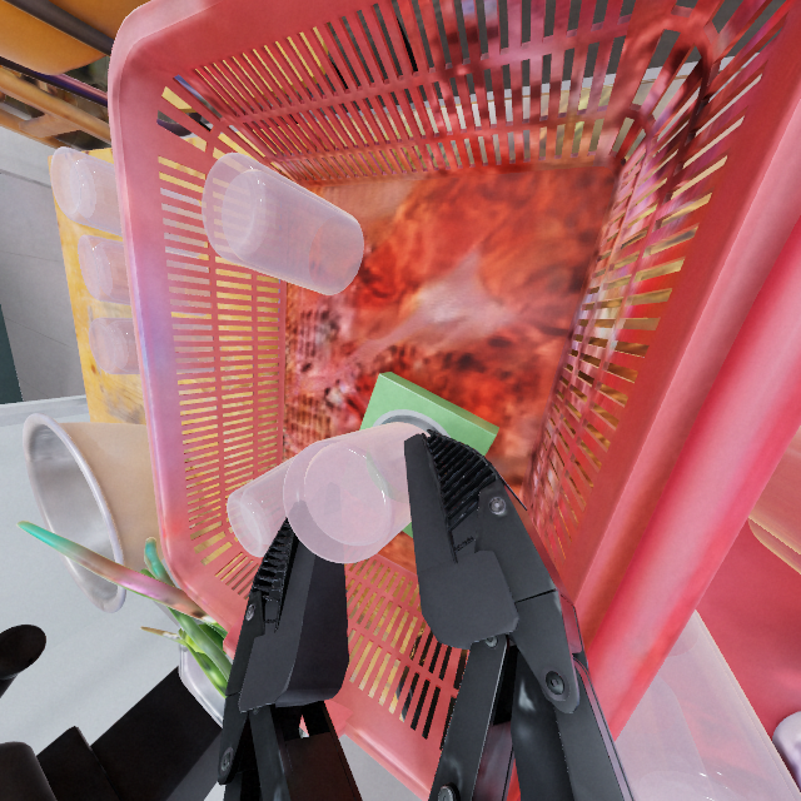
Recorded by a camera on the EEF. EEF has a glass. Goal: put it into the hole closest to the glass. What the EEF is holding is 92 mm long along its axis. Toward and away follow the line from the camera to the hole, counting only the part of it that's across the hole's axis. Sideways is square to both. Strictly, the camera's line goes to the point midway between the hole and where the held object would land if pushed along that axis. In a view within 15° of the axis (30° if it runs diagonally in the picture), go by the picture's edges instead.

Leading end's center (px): (403, 463)
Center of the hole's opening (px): (411, 454)
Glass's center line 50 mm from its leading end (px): (373, 478)
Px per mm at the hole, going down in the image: 1.3
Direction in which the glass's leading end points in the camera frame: [0.34, 0.06, 0.94]
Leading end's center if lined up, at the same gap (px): (402, 463)
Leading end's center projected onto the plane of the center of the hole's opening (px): (412, 455)
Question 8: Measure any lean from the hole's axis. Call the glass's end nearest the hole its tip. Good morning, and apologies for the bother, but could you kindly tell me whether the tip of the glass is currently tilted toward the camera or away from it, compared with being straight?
Away
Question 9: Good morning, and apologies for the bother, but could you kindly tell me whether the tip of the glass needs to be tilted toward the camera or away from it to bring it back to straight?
Toward
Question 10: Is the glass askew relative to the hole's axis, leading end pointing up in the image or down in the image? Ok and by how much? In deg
Down, 6°
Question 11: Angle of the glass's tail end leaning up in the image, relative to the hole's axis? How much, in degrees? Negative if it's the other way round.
6
